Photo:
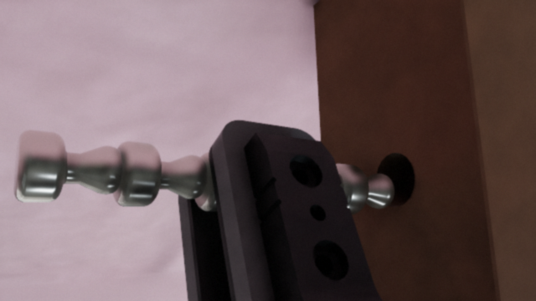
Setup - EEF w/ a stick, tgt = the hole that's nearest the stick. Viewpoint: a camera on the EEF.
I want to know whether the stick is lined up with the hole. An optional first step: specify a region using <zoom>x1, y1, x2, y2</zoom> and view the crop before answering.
<zoom>300, 110, 460, 270</zoom>
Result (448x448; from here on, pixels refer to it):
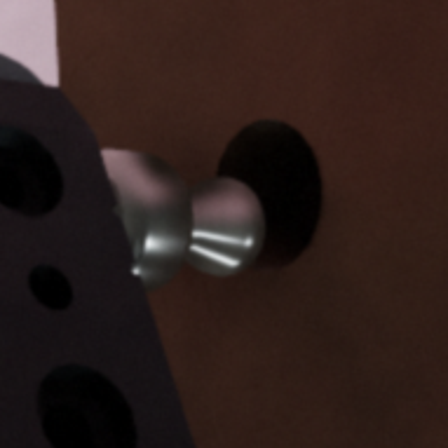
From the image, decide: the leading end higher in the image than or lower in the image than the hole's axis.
lower
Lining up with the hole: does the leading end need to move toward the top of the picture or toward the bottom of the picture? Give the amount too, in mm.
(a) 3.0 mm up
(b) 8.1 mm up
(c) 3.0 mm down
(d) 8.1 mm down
a
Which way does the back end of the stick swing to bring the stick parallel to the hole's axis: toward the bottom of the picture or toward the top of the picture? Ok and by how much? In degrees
0 degrees
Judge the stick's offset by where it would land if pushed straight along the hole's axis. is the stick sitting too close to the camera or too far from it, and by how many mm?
too close to the camera, 1.9 mm
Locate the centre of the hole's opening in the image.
[265, 194]
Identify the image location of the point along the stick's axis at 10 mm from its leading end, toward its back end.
[151, 223]
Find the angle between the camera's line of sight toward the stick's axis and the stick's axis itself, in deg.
46 degrees
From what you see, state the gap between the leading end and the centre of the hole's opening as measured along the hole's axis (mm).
4.9 mm
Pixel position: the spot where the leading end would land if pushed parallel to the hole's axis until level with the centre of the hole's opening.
[278, 228]
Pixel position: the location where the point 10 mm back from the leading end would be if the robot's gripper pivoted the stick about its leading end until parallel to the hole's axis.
[148, 223]
